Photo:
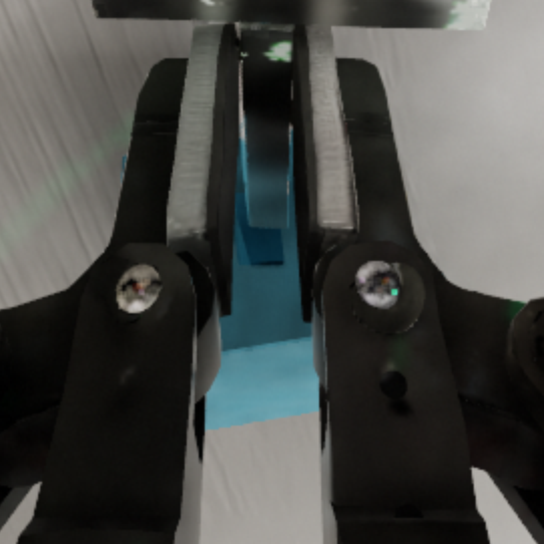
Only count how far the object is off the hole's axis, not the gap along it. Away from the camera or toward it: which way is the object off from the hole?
away
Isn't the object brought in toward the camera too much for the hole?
No
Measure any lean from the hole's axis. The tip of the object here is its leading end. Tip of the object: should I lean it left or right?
Right.
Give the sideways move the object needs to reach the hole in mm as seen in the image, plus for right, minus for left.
-3 mm
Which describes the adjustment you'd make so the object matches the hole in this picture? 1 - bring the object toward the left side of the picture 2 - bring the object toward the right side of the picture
1
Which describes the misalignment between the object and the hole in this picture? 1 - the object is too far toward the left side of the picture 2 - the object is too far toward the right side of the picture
2
